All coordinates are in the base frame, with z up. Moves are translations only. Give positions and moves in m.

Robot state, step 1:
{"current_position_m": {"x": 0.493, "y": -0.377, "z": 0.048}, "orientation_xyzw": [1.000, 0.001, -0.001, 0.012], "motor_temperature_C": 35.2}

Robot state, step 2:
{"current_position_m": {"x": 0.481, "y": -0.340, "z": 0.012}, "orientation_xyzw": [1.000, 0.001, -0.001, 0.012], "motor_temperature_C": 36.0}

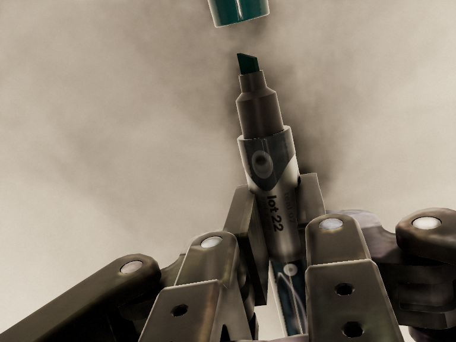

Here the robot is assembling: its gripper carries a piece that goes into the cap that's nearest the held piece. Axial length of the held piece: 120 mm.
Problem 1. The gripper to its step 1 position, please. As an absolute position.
{"x": 0.493, "y": -0.377, "z": 0.048}

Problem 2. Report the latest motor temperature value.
36.0 C
